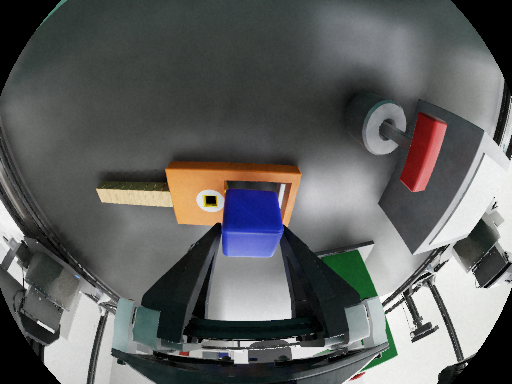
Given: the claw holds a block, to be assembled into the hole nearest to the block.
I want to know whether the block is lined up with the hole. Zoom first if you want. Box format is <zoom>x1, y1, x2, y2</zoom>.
<zoom>190, 130, 360, 300</zoom>
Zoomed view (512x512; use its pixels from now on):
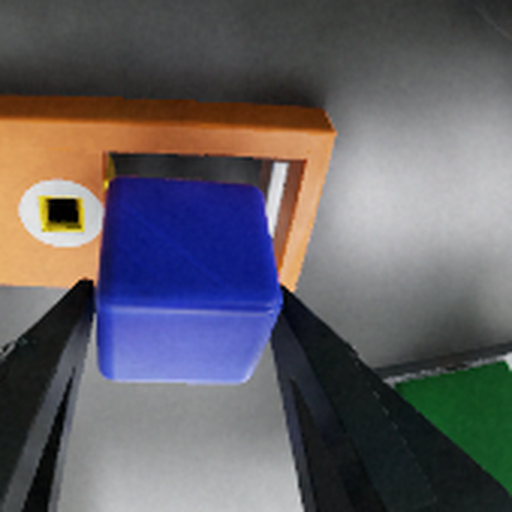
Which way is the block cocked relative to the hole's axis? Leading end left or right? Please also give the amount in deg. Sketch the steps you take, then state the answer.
Leading end at (179, 225)
30 mm back along its center line: (182, 314)
If it were straight, that would be at (182, 305)
The difference has a component of 0.9 px left
At about 4.12 px/mm, that's 0.9 / 4.12 = 0.2 mm
Its rear end leans asin(0.2 / 30) = 0° that way
=> 0 degrees
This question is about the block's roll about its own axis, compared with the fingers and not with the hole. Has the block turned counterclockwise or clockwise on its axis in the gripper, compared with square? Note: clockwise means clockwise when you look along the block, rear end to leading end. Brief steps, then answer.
Across its leading end, its midline runs from (109, 220) to (247, 228)
Square in the fingers, that would run from (109, 223) to (248, 226)
So it's rolled about 3° clockwise
=> clockwise
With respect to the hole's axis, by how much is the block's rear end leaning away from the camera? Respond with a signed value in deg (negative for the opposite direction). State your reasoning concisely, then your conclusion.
If it were straight, the block would be seen about 40° from end-on
It's seen about 47° from end-on
Its rear end leans 47 - 40 = 7° away from the camera, so its leading end points toward the camera
=> +7
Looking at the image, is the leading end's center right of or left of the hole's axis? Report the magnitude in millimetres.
5.8 mm left
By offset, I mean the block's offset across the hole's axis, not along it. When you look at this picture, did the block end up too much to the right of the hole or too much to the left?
left
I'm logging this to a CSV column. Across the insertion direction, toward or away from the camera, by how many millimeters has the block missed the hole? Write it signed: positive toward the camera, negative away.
2.7
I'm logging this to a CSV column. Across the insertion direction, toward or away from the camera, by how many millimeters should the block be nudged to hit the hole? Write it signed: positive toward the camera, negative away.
-2.7
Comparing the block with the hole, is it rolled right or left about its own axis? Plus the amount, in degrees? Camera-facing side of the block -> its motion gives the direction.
3 degrees right
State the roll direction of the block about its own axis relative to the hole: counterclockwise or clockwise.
clockwise
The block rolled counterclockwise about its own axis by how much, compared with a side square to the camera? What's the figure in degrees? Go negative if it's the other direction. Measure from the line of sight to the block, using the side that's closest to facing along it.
-7
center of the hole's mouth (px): (199, 219)
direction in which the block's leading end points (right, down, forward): [-0.05, -0.68, 0.73]
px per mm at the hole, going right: 3.4
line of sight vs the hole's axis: 40 degrees
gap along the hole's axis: 5.0 mm
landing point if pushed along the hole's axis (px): (178, 213)
